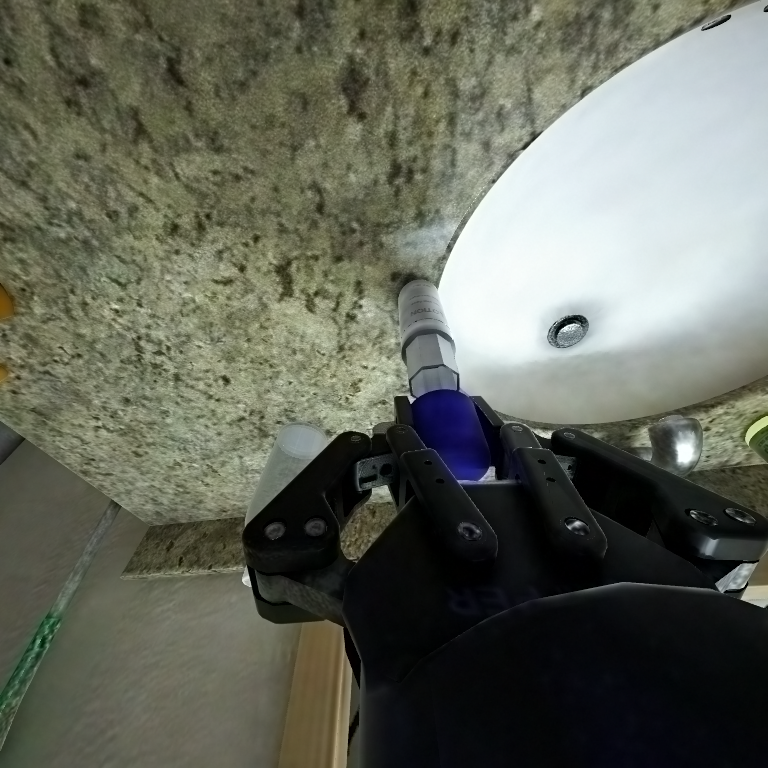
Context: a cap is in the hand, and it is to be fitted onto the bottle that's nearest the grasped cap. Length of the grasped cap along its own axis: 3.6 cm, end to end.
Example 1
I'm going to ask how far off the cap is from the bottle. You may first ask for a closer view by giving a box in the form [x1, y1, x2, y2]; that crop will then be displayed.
[320, 330, 500, 510]
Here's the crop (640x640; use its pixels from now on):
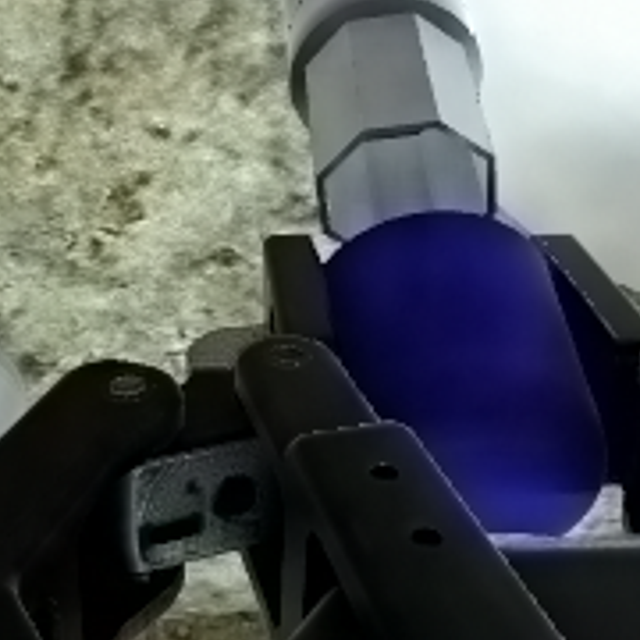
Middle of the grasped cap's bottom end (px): [427, 304]
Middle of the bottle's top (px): [406, 197]
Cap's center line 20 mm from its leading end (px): [451, 408]
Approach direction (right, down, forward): [0.00, -0.63, 0.77]
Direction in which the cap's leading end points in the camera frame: [-0.01, -0.62, 0.78]
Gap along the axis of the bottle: 19.5 mm
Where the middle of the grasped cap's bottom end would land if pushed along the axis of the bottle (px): [411, 218]
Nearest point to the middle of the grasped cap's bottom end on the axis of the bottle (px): [423, 282]
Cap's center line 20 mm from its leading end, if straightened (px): [448, 410]
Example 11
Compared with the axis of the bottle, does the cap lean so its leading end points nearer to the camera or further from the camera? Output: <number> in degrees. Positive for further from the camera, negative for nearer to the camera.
+1
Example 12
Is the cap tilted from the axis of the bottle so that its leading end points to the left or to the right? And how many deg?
Left, 1°
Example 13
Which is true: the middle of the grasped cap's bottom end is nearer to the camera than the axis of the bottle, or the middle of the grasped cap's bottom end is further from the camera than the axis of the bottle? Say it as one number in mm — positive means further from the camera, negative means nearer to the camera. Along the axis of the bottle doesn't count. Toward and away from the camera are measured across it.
+4.7
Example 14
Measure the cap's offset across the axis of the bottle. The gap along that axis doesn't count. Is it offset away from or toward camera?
Away
